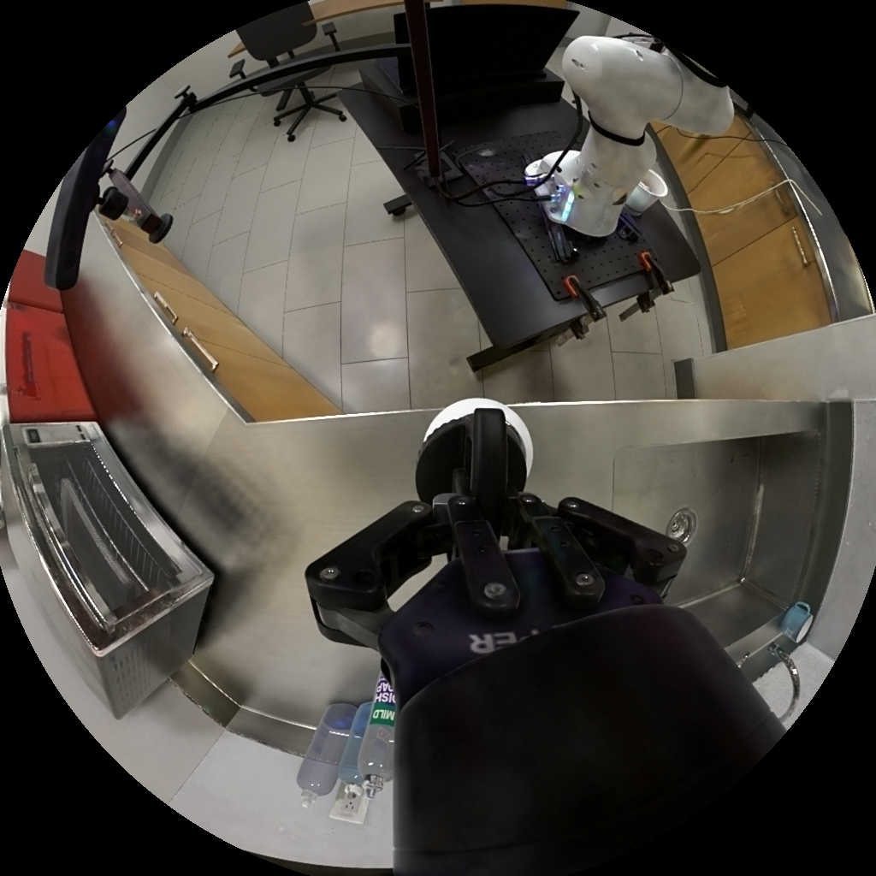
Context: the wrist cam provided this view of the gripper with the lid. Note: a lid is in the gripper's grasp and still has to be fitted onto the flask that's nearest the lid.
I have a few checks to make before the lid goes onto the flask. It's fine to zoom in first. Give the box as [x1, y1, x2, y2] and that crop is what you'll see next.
[370, 360, 600, 590]
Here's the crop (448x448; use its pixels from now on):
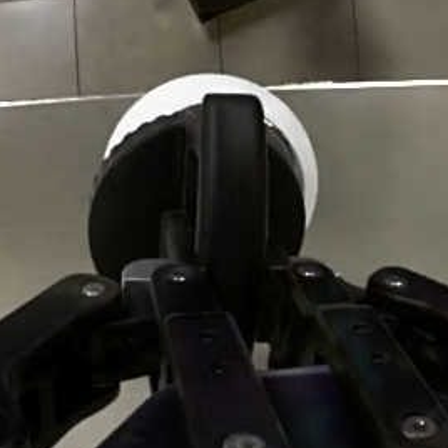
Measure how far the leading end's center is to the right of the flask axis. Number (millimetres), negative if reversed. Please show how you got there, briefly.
Leading end at (190, 210), flask at (218, 193)
Gap along the axis ≈ 8.2 mm
Pushed straight on, it lands at (189, 207)
Its miss has a component of 28.7 px to the left
Scale that way ≈ 2.84 px/mm
Offset = 28.7 / 2.84 = 10.1 mm
So: -10.1
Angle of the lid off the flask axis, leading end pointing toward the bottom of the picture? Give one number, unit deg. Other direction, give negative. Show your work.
Leading end at (190, 210)
50 mm back along its center line: (221, 267)
If it were straight, that would be at (197, 238)
The difference has a component of 29.9 px toward the bottom of the picture
At about 3.75 px/mm, that's 29.9 / 3.75 = 8.0 mm
Its tail end leans asin(8.0 / 50) = 9° that way, so its leading end points toward the top of the picture
So: -9
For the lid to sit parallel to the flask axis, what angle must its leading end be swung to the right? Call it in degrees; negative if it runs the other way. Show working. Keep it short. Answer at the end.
Leading end at (190, 210)
50 mm back along its center line: (221, 267)
If it were straight, that would be at (197, 238)
The difference has a component of 24.7 px to the right
At about 3.85 px/mm, that's 24.7 / 3.85 = 6.4 mm
Its tail end leans asin(6.4 / 50) = 7° that way, so its leading end points to the left
So: 7
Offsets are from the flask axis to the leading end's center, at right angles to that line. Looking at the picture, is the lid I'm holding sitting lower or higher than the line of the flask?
lower
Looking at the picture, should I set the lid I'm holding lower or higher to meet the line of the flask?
higher
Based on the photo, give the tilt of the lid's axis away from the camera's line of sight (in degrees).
20
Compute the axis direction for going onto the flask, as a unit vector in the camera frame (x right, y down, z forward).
[0.05, -0.05, 1.00]
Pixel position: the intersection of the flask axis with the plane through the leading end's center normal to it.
(220, 196)
